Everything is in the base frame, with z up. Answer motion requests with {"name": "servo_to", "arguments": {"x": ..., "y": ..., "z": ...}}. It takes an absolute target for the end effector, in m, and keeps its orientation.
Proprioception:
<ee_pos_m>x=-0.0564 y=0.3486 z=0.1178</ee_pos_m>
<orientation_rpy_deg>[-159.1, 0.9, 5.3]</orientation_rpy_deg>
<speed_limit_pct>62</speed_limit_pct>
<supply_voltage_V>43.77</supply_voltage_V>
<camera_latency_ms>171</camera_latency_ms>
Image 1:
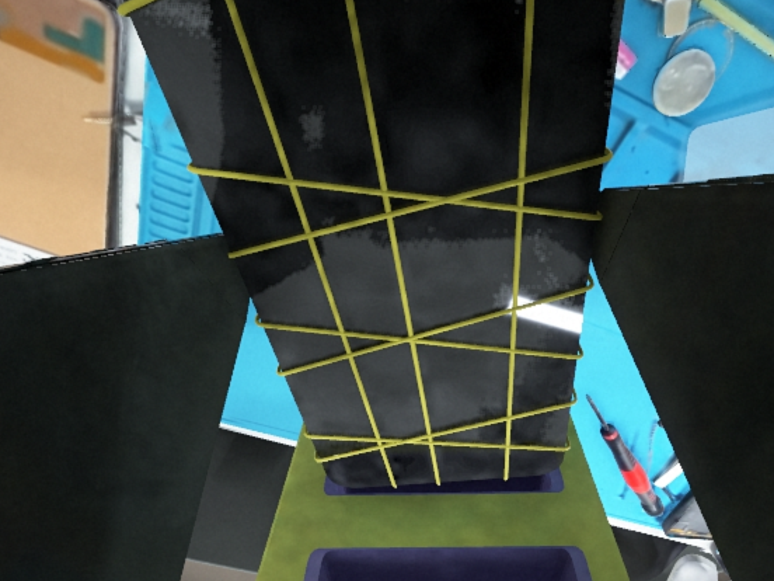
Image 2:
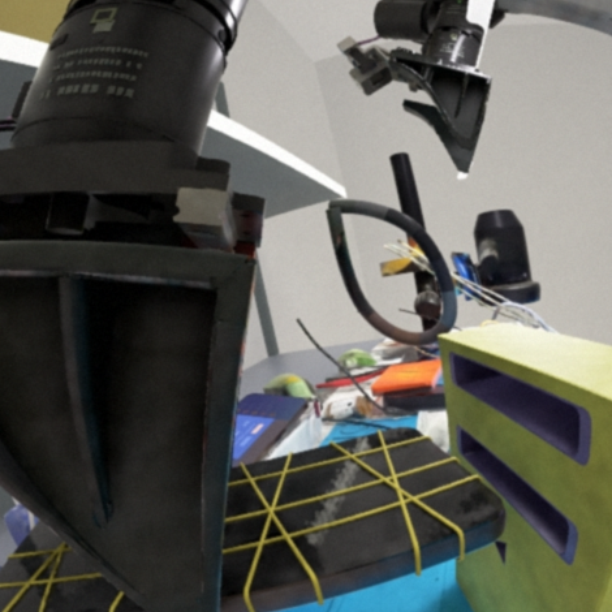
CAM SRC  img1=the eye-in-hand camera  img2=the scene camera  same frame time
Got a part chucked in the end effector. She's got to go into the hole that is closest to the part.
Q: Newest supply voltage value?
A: 43.77 V

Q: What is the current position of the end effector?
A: x=-0.0564 y=0.3486 z=0.1178
